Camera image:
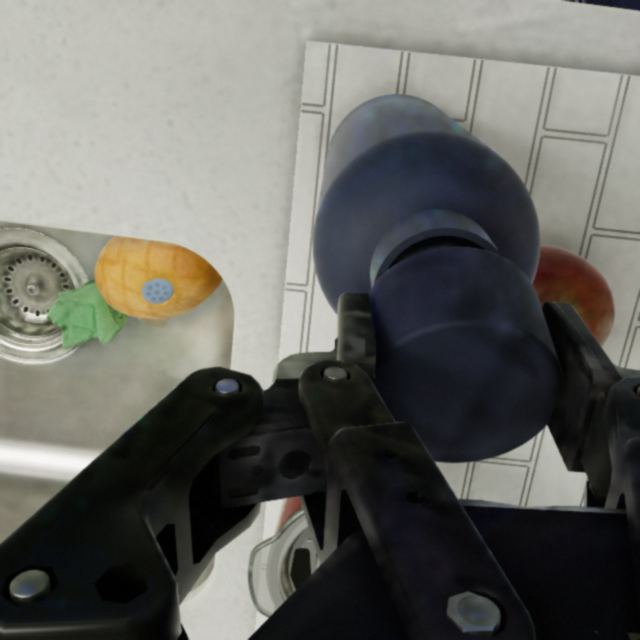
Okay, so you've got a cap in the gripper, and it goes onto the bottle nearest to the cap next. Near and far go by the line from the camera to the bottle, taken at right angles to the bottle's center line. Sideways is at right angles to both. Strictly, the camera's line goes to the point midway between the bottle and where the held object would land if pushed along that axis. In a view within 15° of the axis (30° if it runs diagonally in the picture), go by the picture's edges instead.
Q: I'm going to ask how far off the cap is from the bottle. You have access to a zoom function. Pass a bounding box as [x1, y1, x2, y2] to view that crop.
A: [280, 140, 600, 460]
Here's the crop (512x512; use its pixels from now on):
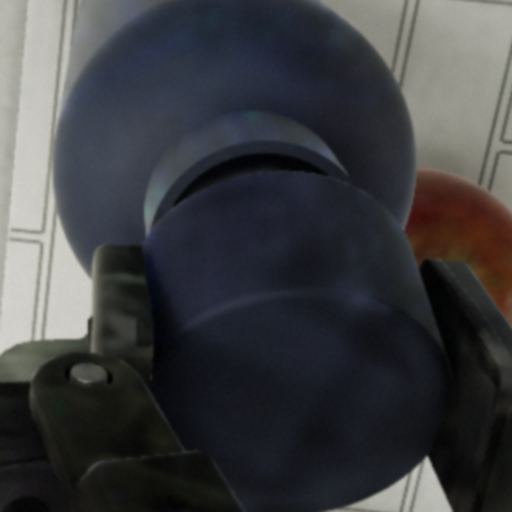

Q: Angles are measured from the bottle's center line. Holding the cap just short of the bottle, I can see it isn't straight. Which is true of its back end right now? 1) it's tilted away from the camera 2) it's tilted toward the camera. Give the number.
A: 1

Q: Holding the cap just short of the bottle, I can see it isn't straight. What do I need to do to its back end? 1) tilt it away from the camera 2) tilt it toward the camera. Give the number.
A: 2
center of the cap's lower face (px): (269, 286)
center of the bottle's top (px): (259, 250)
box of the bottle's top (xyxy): [149, 141, 373, 351]
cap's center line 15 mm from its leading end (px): (280, 353)
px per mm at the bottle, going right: 6.2
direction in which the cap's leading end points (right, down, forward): [0.04, -0.63, 0.78]
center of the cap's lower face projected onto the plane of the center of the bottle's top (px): (257, 251)
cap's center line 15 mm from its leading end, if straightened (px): (283, 325)
